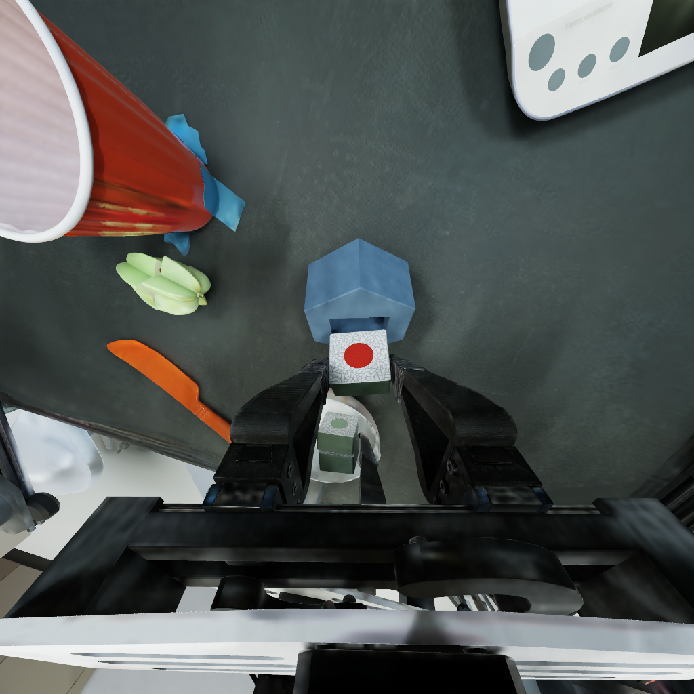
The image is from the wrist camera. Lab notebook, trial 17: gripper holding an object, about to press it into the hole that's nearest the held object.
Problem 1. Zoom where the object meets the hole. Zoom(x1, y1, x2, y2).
zoom(310, 310, 440, 440)
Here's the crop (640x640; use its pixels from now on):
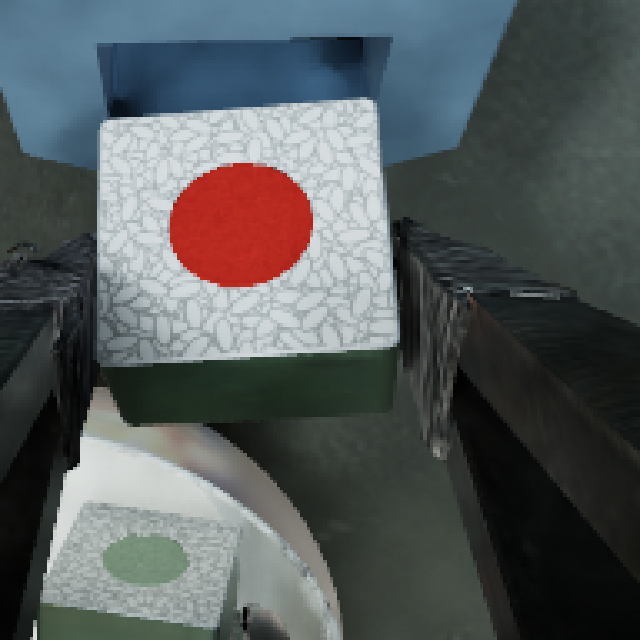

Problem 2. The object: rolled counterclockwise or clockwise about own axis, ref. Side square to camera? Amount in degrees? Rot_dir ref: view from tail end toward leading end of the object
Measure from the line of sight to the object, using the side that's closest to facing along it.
counterclockwise, 3°

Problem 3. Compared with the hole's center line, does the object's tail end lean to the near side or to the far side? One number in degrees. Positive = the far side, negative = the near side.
-7

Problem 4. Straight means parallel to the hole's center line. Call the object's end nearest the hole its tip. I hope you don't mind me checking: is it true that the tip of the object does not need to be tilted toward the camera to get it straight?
No

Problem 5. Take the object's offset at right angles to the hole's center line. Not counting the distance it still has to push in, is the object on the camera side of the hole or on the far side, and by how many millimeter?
On the far side, 5.2 mm.

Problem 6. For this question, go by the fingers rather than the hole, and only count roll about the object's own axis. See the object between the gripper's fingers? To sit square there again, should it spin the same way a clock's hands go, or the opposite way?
It should spin the same way as a clock's hands, by 6°.

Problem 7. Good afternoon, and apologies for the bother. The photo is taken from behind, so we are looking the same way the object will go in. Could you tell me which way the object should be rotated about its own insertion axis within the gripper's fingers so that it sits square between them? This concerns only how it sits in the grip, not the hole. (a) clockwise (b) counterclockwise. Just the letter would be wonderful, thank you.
a

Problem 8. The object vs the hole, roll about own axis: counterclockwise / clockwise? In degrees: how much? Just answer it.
counterclockwise, 5°

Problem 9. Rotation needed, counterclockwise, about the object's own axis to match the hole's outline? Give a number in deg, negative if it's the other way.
-5

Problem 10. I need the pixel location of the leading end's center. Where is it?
x=241, y=152

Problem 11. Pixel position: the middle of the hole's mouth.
x=241, y=86

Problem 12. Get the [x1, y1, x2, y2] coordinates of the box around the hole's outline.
[94, 35, 393, 129]

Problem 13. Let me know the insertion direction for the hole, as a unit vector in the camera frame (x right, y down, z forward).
[0.00, -0.89, 0.45]

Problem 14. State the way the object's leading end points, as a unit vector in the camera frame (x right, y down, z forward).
[0.01, -0.83, 0.56]

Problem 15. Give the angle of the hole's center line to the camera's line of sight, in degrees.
58°

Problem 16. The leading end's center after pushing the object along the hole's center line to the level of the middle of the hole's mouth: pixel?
x=240, y=104

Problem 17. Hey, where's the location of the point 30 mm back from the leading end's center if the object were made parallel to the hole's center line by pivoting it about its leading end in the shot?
x=247, y=352
